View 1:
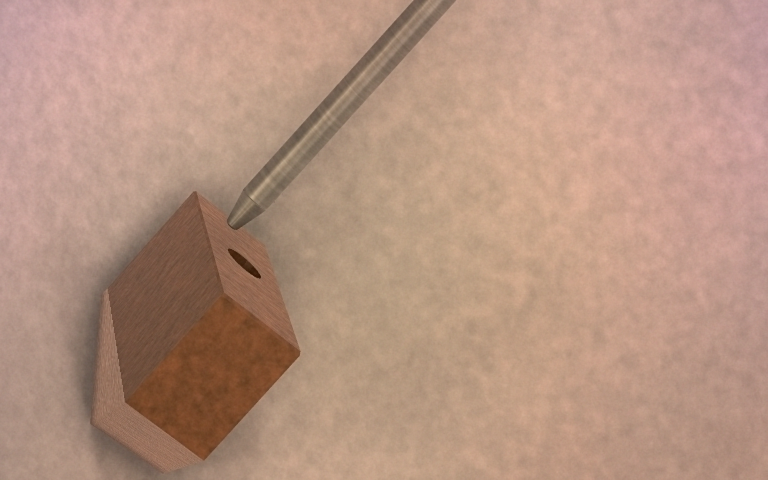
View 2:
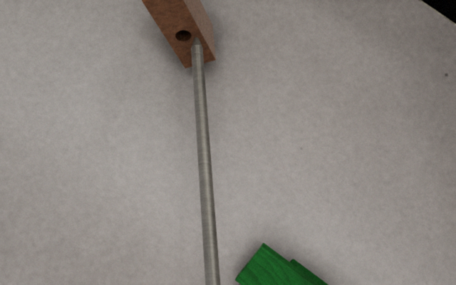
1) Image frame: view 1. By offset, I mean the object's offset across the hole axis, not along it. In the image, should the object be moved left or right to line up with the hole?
Right
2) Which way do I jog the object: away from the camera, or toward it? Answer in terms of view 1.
away
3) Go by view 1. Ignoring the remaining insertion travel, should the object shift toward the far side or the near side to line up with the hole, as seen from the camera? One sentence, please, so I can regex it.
It should shift toward the far side.
